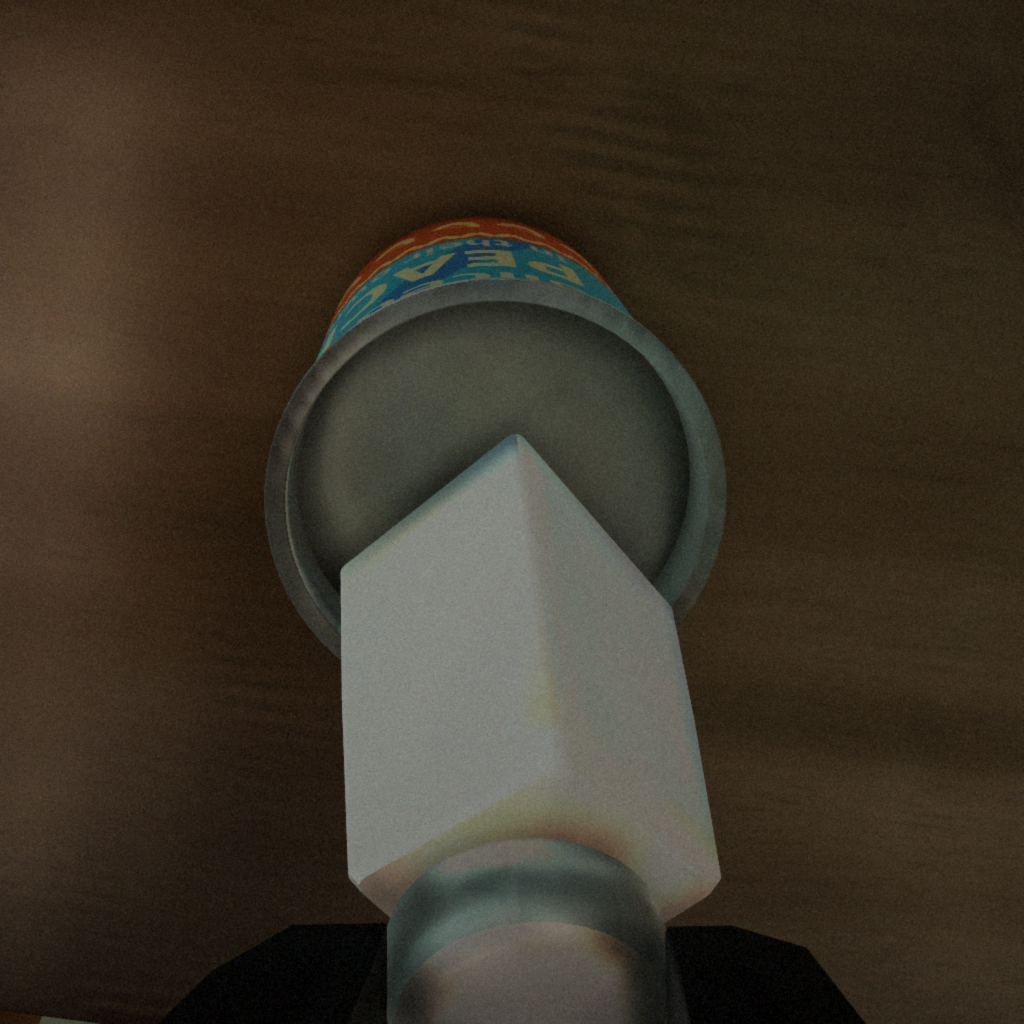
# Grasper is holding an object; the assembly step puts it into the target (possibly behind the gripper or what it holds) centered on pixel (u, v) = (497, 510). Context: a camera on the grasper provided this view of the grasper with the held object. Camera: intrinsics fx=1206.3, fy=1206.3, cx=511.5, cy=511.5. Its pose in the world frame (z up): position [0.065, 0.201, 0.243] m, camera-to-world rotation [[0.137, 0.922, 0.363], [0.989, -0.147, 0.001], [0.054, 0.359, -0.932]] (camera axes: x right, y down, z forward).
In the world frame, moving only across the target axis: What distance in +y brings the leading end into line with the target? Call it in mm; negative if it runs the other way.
0
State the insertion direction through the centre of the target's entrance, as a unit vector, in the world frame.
[0.00, 0.00, -1.00]
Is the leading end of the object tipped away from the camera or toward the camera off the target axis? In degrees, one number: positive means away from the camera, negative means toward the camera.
-8
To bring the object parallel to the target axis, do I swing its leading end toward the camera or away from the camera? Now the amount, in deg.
away, 8°
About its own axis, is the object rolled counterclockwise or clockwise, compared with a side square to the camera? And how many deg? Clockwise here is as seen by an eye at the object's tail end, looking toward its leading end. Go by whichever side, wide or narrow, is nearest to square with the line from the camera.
counterclockwise, 34°
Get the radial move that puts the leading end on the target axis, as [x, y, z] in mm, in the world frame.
[-9.1, 0.3, 0.0]
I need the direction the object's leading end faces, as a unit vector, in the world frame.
[-0.14, 0.02, -0.99]
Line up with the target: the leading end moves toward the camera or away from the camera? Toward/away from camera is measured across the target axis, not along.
toward
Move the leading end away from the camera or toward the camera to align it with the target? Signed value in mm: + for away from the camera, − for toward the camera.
-9
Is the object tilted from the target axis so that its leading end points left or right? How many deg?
right, 1°
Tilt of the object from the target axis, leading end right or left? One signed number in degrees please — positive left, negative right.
-1
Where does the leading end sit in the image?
(506, 587)
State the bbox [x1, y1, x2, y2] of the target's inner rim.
[285, 302, 707, 695]
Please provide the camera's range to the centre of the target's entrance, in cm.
17.4 cm
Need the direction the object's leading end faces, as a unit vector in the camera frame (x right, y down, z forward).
[-0.05, -0.48, 0.87]
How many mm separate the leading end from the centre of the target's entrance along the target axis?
7 mm
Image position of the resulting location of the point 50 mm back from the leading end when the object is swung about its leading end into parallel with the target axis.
(530, 788)
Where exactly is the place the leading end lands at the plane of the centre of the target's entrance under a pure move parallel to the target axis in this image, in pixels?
(504, 568)
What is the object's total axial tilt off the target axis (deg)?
8°
